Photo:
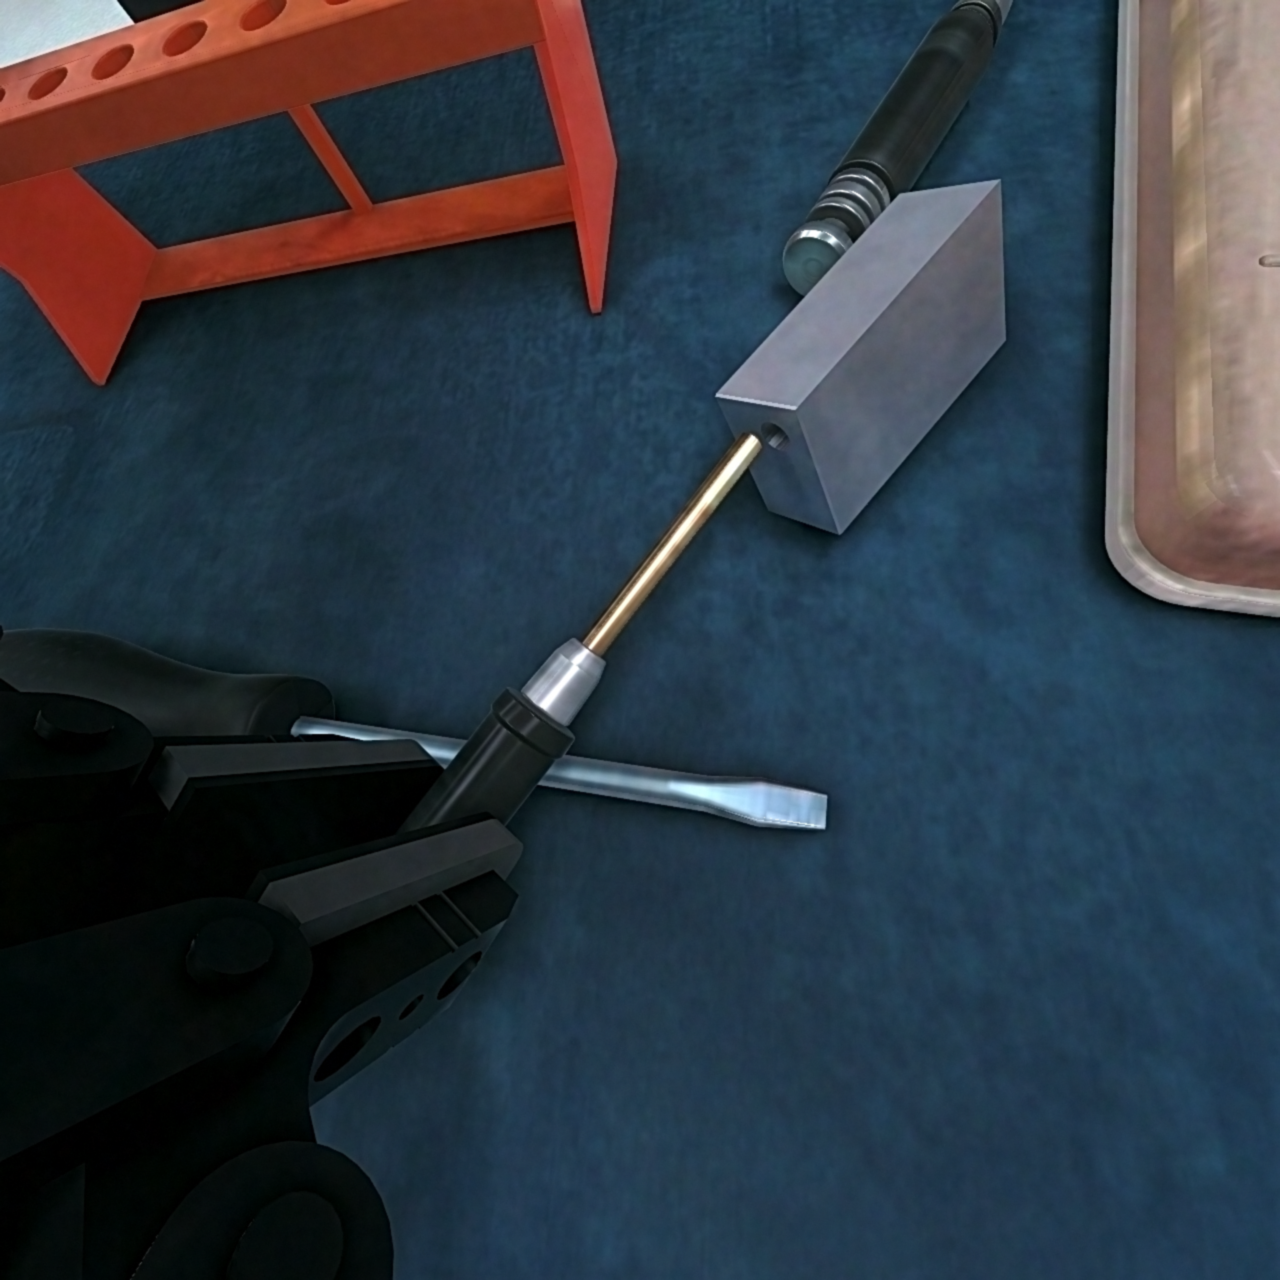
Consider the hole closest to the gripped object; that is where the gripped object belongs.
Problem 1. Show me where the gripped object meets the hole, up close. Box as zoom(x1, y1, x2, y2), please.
zoom(590, 330, 830, 570)
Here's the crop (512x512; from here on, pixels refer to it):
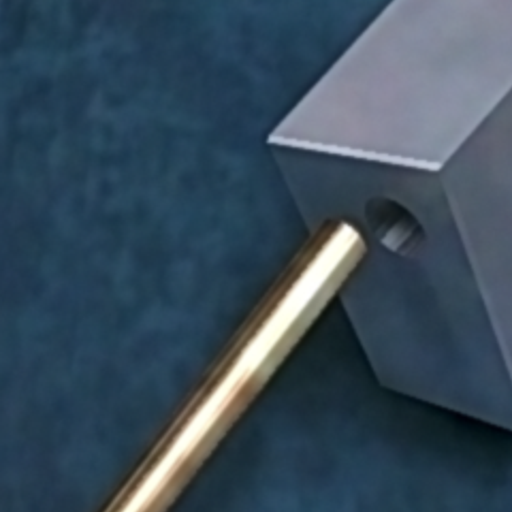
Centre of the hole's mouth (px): [395, 228]
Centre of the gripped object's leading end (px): [351, 229]
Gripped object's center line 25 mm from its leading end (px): [156, 480]
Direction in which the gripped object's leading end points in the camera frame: [0.61, -0.79, 0.09]
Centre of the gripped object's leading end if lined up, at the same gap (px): [364, 263]
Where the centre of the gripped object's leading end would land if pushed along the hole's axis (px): [383, 193]
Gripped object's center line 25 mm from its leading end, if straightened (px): [140, 465]

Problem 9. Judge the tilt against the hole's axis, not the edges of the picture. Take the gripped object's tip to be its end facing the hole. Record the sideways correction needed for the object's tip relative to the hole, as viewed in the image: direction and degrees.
Right, 4°

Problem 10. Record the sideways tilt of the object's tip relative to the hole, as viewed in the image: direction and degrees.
Left, 4°

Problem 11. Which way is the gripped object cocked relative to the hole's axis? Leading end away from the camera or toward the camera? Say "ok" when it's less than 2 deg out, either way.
ok

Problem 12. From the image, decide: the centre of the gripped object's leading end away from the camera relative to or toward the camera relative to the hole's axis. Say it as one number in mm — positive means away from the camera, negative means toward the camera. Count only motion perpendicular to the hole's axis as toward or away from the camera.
-2.4

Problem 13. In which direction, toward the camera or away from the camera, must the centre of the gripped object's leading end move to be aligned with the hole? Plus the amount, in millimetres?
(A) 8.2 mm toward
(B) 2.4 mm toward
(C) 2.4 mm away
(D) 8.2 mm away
C
